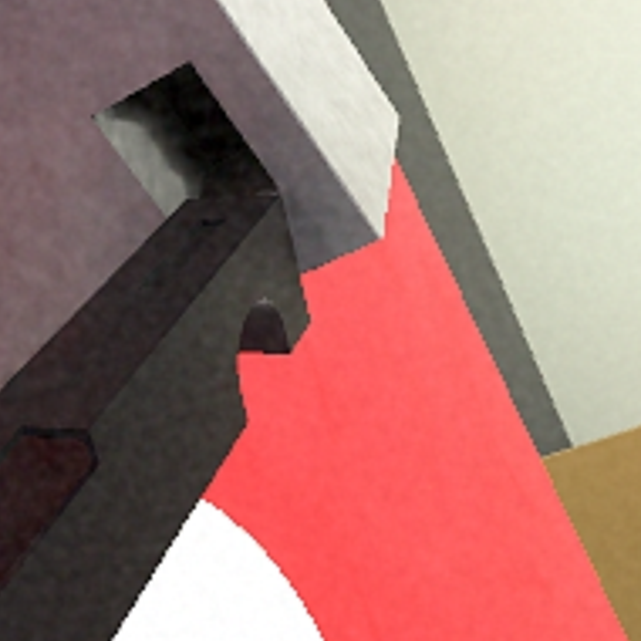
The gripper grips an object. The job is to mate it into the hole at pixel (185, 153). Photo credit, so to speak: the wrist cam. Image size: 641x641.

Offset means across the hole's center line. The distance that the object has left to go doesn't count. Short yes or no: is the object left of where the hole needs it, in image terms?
No
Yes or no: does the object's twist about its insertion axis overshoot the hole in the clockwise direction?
Yes
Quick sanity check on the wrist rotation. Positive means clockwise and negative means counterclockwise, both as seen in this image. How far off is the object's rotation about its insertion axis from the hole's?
19°
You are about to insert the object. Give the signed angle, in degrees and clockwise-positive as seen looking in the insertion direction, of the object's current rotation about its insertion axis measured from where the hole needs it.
+19°
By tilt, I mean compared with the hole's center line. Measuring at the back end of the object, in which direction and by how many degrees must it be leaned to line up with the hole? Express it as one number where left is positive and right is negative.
-12°
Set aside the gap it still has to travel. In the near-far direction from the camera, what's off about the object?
It's too far from the camera.
